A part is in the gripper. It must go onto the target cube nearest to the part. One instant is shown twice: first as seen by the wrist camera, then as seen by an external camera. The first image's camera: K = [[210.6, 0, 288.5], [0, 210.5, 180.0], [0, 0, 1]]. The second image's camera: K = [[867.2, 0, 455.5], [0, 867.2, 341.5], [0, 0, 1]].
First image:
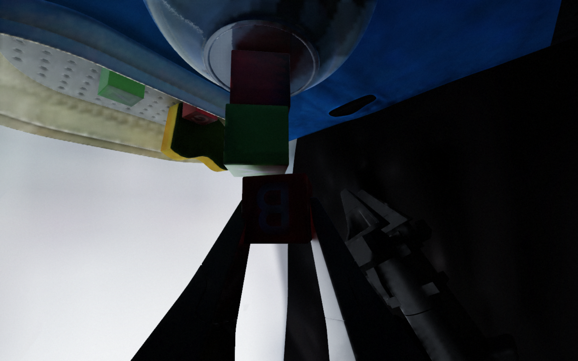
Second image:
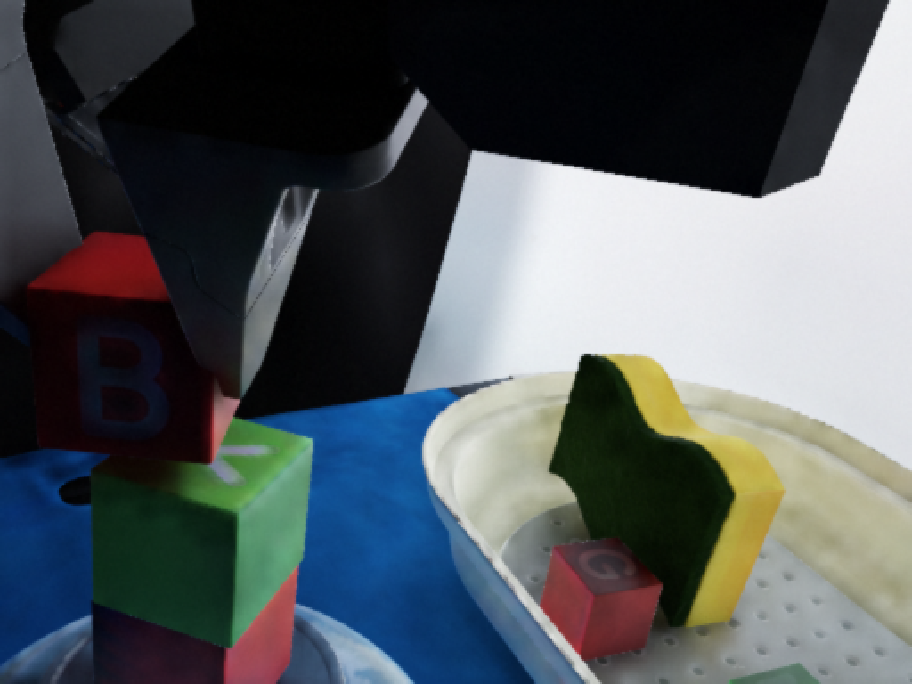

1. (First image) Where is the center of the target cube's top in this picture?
(257, 172)
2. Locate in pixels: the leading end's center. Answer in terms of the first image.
(280, 180)
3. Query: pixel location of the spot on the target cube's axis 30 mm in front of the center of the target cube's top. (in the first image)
(257, 232)
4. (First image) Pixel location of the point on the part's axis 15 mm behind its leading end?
(281, 210)
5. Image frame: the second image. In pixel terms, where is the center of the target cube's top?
(209, 452)
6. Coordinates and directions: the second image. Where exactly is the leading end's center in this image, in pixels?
(151, 415)
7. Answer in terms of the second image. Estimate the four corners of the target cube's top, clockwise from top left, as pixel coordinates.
(87, 468), (183, 401), (315, 438), (240, 513)
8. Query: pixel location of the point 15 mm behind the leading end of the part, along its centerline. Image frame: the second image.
(150, 342)
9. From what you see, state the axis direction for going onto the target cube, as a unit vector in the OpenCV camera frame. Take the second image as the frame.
[-0.14, 0.92, 0.37]
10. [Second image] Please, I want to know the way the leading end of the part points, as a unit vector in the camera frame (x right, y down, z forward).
[-0.13, 0.90, 0.41]
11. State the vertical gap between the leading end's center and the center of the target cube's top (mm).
4.7
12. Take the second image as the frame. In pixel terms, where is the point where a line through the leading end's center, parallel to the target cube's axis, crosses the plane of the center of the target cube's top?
(151, 437)
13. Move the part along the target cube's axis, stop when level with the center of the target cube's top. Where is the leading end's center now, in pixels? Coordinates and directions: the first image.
(280, 171)
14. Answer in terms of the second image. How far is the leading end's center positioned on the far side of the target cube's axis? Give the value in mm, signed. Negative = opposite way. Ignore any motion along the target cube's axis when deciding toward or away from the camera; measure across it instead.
+5.6
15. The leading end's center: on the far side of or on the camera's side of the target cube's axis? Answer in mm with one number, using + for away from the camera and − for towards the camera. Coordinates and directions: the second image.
+5.6
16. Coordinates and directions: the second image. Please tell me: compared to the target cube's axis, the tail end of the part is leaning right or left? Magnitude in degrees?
1° left
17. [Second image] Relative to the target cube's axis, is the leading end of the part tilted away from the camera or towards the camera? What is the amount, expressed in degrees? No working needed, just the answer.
2° away
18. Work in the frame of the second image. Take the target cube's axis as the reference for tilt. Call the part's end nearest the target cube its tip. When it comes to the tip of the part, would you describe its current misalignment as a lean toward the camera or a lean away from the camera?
Away
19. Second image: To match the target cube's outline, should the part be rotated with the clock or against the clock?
with
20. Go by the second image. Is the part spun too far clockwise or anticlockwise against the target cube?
anticlockwise
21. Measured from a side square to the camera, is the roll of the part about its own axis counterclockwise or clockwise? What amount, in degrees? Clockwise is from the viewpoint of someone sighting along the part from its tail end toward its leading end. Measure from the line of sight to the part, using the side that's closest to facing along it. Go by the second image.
17° clockwise
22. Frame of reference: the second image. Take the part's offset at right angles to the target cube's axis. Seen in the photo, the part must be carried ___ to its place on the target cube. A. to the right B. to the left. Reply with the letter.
A
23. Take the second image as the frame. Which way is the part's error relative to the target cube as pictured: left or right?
Left
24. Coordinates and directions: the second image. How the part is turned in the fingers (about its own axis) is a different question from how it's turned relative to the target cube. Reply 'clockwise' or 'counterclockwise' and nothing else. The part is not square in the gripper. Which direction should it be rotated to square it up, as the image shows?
clockwise
